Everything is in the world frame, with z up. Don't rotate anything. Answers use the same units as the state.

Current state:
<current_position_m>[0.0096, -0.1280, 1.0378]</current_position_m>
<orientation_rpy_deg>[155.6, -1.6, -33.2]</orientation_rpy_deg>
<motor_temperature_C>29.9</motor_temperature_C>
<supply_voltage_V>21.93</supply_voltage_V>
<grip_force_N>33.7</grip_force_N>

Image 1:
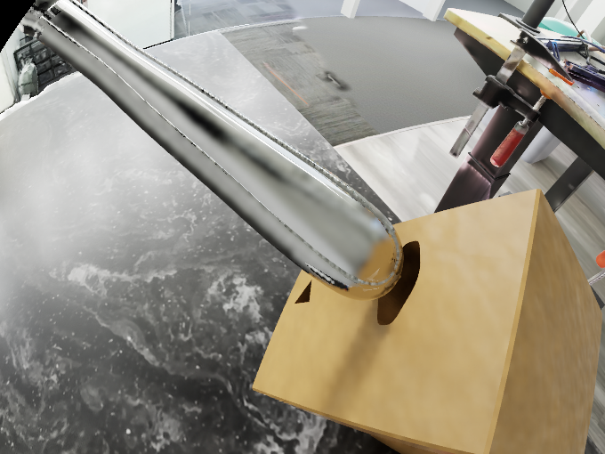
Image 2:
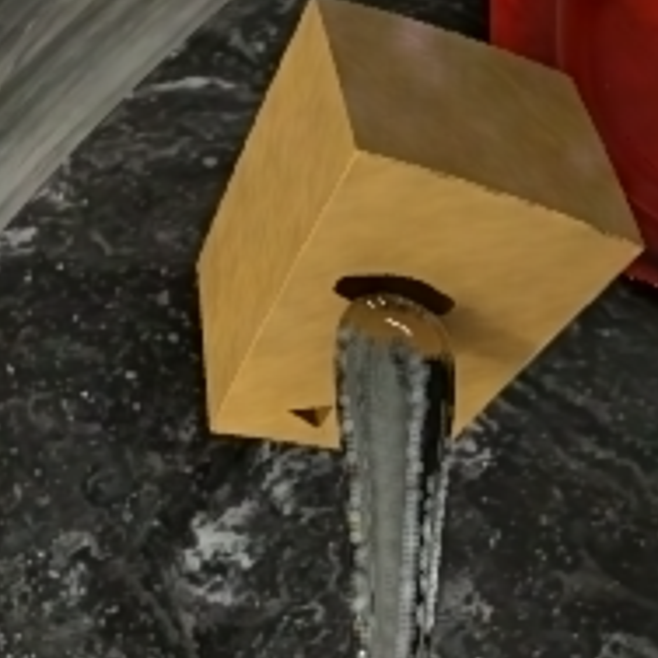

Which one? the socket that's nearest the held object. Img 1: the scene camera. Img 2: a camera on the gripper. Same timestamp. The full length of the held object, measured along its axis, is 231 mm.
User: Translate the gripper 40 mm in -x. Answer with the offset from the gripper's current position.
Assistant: [-0.0400, 0.0000, 0.0000]
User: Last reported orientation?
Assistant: [155.6, -1.6, -33.2]
